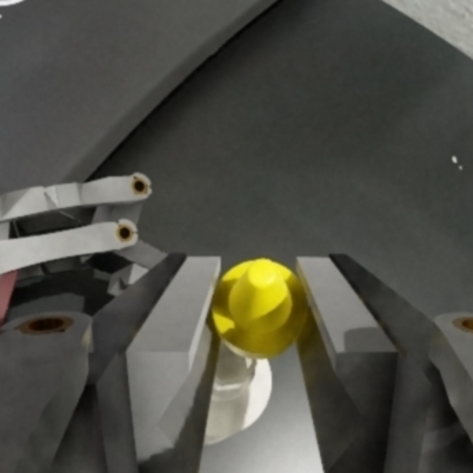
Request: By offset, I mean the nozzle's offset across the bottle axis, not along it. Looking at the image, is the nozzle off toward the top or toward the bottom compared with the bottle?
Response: It's off toward the top of the image.

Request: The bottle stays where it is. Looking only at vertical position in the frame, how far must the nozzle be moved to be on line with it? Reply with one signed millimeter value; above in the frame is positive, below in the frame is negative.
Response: -6.6 mm

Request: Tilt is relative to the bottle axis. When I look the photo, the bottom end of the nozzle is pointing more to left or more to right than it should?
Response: right

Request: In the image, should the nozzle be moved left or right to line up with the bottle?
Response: Left

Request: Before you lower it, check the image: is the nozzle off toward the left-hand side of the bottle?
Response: No

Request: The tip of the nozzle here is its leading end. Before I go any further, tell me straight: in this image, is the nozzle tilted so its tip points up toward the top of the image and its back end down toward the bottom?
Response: Yes
